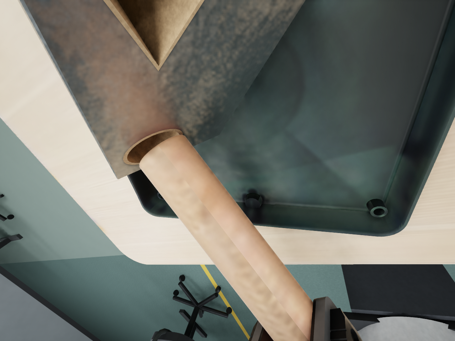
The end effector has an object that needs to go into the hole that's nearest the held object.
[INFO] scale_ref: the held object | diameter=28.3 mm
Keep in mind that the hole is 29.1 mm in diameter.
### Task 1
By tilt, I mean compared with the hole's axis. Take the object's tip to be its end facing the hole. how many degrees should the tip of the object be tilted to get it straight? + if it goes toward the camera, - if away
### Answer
-4.7°
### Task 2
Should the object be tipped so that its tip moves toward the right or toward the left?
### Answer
Its tip should move toward the right.
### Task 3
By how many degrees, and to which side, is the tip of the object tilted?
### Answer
6.6° to the left
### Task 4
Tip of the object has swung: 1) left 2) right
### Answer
1
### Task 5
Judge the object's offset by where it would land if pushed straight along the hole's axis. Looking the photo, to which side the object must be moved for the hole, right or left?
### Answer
Left
